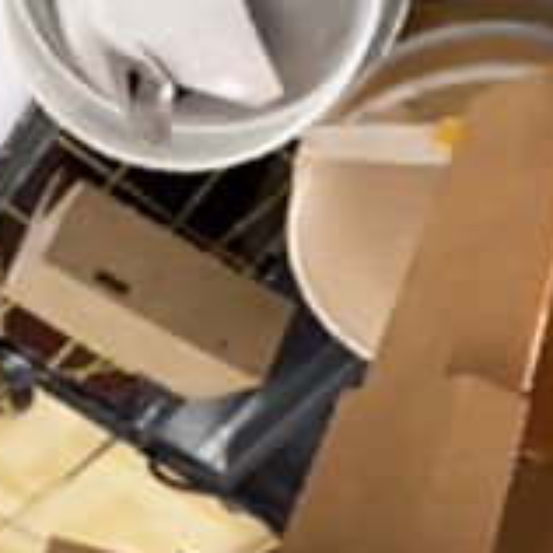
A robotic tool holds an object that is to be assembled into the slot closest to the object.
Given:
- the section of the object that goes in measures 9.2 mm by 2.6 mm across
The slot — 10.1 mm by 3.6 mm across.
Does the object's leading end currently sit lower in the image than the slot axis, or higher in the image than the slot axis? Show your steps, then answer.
Leading end at (310, 141), slot at (112, 282)
Gap along the axis ≈ 120.4 mm
Pushed straight in, it lands at (107, 276)
Its miss has a component of 5.6 px up in the image
Scale that way ≈ 3.67 px/mm
Offset = 5.6 / 3.67 = 1.5 mm
Final answer: higher

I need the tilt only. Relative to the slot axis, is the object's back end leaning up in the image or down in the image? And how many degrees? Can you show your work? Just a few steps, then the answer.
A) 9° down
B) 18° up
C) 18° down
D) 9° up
Leading end at (310, 141)
30 mm back along its center line: (387, 142)
If it were straight, that would be at (400, 80)
The difference has a component of 59.3 px down in the image
At about 6.22 px/mm, that's 59.3 / 6.22 = 9.5 mm
Its back end leans asin(9.5 / 30) = 18° that way, so its leading end points up in the image
Final answer: C

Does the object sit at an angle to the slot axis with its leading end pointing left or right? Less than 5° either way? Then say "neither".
neither
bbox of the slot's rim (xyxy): [94, 269, 129, 296]
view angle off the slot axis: 20°
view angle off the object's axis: 22°
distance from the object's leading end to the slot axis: 2.1 mm
